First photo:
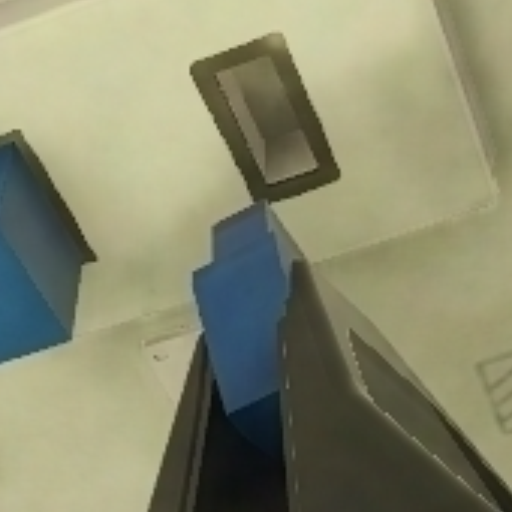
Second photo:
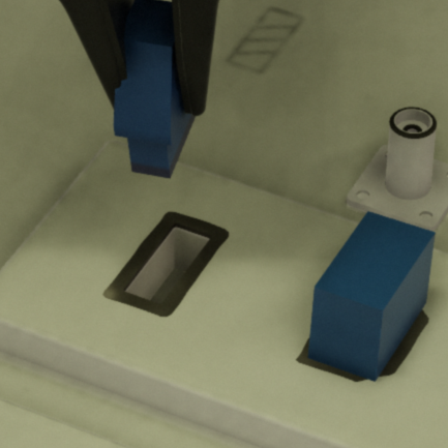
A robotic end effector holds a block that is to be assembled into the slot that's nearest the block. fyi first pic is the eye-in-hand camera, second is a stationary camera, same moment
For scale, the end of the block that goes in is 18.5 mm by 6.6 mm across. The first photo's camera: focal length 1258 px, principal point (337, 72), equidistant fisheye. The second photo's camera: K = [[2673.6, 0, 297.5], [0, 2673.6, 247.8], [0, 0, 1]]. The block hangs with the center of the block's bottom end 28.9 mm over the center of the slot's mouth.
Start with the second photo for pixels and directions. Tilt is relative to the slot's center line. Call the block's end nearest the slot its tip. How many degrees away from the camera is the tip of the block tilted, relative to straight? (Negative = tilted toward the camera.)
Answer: 6°

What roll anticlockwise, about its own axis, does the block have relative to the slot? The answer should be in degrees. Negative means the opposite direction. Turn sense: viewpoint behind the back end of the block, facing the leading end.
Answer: 10

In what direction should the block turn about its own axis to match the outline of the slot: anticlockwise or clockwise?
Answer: Clockwise

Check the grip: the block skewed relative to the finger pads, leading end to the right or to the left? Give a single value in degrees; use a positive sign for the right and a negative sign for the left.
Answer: -1

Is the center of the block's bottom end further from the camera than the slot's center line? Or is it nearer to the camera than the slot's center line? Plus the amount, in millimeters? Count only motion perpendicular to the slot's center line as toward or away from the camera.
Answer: Nearer, 0.3 mm

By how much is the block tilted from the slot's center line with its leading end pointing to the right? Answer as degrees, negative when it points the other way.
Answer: 5

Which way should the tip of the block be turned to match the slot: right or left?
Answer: Left
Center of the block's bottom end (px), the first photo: (282, 273)
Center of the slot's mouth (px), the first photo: (268, 124)
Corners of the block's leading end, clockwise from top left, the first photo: (211, 225), (264, 197), (349, 318), (298, 344)
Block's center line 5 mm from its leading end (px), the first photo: (284, 300)
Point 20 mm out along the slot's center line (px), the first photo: (278, 223)
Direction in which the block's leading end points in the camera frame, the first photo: [-0.08, -0.42, 0.91]
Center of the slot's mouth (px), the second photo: (168, 262)
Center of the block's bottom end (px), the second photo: (167, 134)
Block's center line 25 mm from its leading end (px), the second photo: (154, 24)
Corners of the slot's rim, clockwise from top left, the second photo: (174, 221), (213, 235), (161, 304), (121, 290)
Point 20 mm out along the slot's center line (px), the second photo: (167, 174)
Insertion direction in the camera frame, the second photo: [-0.03, 0.73, 0.68]
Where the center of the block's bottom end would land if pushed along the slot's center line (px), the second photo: (167, 263)
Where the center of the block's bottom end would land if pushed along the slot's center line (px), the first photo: (266, 122)
